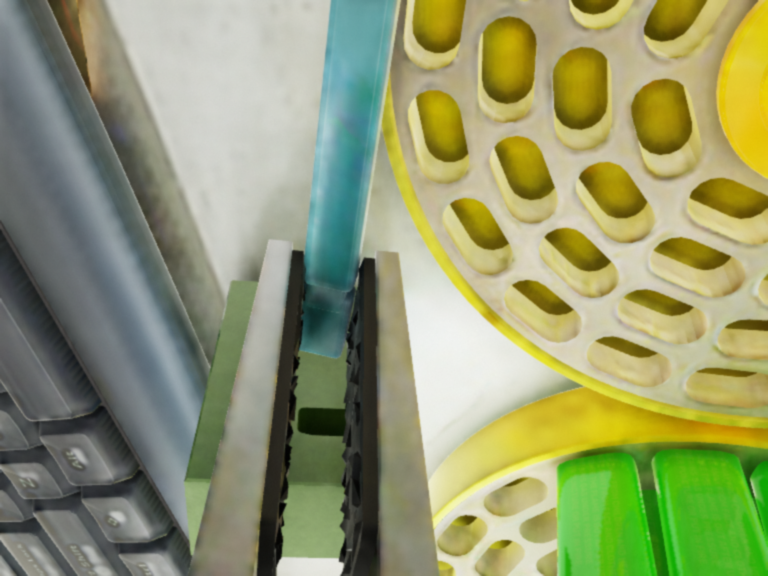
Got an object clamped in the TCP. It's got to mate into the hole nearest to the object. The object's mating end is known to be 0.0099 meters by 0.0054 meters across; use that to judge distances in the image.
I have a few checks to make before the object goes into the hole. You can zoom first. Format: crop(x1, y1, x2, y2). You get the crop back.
crop(140, 120, 540, 520)
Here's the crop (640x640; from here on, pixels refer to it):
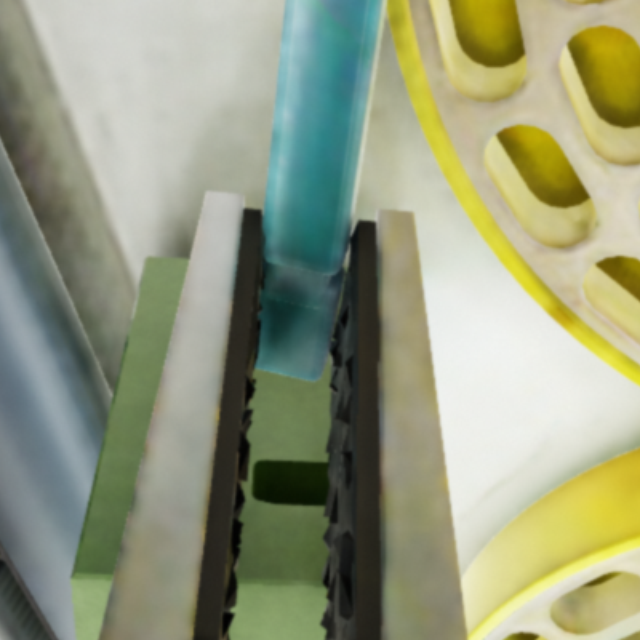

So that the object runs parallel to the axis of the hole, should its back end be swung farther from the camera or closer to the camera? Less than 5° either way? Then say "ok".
ok

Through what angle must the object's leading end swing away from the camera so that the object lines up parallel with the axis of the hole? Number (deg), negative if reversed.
1

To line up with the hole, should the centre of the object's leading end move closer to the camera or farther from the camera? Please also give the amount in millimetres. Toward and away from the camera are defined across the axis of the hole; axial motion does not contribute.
0.1 mm farther

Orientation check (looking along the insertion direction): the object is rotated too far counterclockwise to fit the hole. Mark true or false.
False

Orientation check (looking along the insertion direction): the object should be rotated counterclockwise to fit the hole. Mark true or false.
True

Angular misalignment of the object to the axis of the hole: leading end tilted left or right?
Left

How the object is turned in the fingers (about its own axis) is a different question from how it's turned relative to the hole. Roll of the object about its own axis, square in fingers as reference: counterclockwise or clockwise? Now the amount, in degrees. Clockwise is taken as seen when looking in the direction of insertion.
12° clockwise

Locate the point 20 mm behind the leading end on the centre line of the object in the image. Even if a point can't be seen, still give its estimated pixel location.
(303, 220)

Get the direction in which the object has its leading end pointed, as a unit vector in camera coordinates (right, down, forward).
[-0.16, 0.82, 0.55]

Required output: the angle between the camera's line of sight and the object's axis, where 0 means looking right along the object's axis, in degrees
51

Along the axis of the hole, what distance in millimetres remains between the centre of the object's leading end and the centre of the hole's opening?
19.2 mm

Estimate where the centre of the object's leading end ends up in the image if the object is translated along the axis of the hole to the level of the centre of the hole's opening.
(277, 482)
